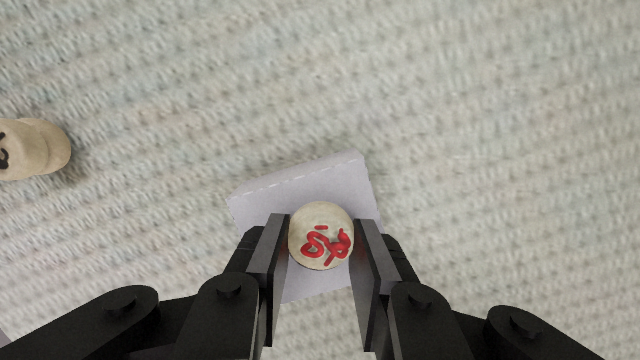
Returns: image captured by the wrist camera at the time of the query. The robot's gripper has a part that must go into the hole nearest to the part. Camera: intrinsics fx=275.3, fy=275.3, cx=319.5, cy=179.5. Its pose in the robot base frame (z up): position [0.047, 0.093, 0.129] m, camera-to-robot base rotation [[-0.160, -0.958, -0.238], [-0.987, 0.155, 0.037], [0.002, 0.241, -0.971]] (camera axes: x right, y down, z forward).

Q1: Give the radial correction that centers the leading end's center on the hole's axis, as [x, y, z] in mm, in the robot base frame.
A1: [-5.9, 1.4, 0.0]
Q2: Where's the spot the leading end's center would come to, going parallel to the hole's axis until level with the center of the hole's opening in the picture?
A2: (320, 225)
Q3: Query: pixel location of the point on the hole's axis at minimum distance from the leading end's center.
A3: (319, 242)
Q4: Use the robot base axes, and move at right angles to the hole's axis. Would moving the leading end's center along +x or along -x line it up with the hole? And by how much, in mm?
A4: 5.9 mm -x
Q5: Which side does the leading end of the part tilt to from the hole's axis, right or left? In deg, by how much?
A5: 0°
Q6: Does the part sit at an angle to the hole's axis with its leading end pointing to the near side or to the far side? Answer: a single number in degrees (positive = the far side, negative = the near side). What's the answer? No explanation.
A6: -6
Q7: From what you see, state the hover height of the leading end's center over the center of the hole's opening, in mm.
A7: 1.7
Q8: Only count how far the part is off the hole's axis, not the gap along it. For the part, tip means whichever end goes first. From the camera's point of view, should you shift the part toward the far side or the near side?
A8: The far side
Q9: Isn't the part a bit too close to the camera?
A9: Yes
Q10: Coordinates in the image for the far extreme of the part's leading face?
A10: (320, 253)
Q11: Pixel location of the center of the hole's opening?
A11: (319, 240)
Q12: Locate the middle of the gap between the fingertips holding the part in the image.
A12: (320, 249)
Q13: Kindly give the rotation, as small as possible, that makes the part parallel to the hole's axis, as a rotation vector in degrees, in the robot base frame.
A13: [1, 6, 0]
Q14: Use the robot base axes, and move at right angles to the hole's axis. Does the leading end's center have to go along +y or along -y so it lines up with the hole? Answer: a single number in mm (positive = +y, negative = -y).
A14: 1.4
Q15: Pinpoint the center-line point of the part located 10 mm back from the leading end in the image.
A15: (320, 242)
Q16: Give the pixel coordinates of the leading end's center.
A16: (320, 227)
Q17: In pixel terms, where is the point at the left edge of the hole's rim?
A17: (285, 240)
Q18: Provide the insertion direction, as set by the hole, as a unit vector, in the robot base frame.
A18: [0.00, 0.00, -1.00]
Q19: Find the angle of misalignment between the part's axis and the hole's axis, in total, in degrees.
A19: 6
